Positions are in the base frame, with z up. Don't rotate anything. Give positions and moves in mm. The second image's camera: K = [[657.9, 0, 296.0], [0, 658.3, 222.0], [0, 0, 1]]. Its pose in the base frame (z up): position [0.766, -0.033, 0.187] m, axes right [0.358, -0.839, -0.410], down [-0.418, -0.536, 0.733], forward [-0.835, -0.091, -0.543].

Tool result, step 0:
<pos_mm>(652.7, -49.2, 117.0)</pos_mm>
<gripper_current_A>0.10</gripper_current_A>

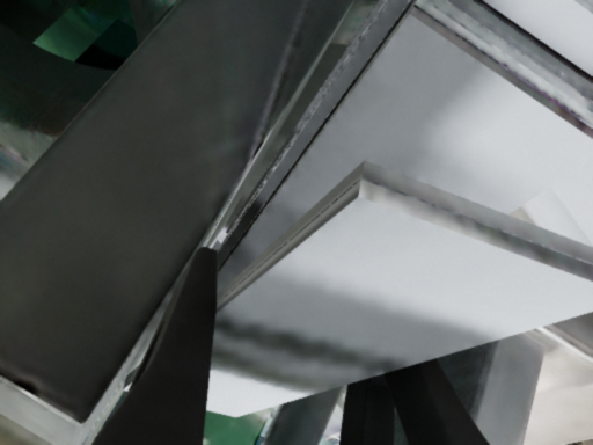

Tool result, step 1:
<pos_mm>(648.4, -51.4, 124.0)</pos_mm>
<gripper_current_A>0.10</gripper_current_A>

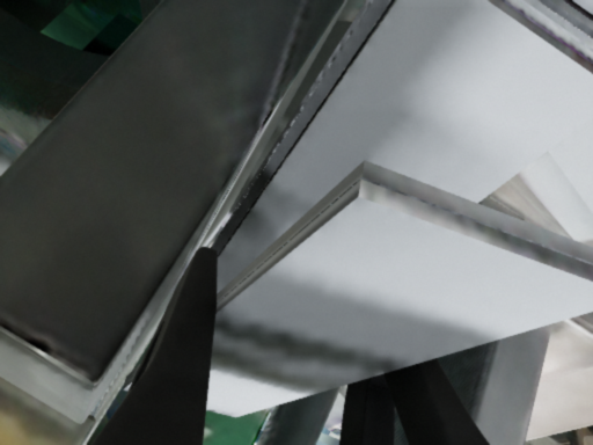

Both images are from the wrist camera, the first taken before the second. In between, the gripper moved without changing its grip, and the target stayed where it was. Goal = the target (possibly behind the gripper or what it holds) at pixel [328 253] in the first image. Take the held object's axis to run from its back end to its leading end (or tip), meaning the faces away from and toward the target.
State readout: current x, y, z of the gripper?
(648.4, -51.4, 124.0)

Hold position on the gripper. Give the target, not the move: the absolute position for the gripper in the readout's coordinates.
(648.4, -51.4, 124.0)

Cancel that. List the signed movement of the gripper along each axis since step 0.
(-4.3, -2.2, 7.0)
